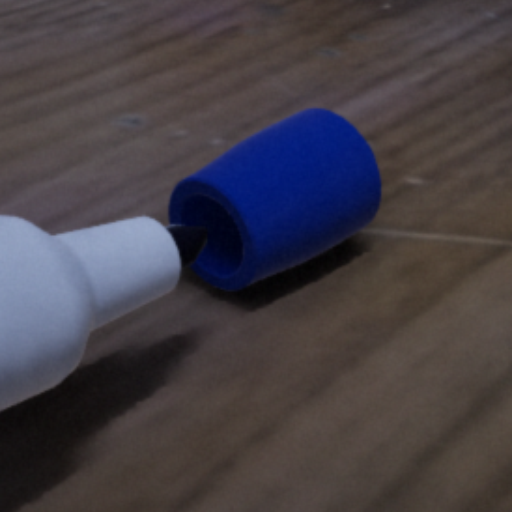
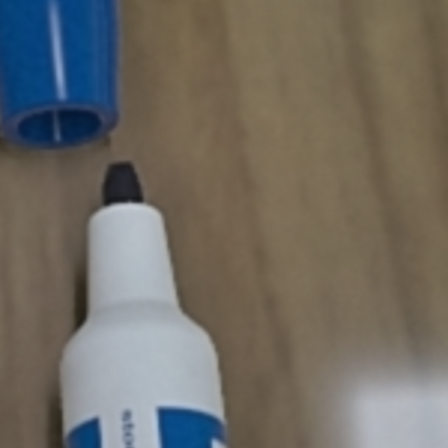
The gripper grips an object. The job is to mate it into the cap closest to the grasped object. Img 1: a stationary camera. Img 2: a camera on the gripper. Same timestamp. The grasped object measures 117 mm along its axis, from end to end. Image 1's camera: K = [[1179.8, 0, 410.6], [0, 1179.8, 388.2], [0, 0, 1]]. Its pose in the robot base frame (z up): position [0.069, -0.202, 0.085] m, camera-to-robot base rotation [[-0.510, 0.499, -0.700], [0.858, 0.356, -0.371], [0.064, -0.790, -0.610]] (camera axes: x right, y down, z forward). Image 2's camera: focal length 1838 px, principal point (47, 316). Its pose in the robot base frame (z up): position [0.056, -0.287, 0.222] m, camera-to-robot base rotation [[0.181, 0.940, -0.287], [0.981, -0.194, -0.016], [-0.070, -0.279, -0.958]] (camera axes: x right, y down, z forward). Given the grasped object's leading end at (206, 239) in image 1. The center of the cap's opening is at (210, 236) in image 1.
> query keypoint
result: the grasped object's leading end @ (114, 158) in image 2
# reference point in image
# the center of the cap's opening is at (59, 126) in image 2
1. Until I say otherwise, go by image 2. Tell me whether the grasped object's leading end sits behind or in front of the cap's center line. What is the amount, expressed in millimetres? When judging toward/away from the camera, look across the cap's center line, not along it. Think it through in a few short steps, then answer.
Image 2: leading end at (114, 158), cap at (59, 126)
Image 1: leading end at (206, 239), cap at (210, 236)
Let g be the gap along the axis, d the offset away from image 2's camera, and s the offset to the right in image 2
s ≈ 6.4 mm
In image 2 it looks 4.4 mm out along the axis: 0.92 g + 0.38 d - 0.01 s = 4.4
In image 1 it looks 0.1 mm across the axis (down is positive): 0.76 d + 0.65 s = 0.1
Solving: g = 7.1 mm, d = -5.3 mm
Answer: In front, 5.3 mm
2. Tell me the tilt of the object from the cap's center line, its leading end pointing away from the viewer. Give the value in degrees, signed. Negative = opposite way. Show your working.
If it were straight, the object would be seen about 69° from end-on
It's seen about 61° from end-on
Its tail end leans 69 - 61 = 8° toward the viewer, so its leading end points away from the viewer
Answer: 8
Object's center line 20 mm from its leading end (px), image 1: (69, 287)
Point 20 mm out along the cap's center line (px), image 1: (86, 302)
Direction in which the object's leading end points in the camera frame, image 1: [0.59, -0.35, 0.73]
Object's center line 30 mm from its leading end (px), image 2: (135, 387)
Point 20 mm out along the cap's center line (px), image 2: (73, 278)
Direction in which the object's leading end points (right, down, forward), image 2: [-0.06, -0.91, 0.41]
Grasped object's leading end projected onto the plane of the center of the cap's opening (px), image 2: (109, 105)
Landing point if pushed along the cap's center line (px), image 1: (248, 217)
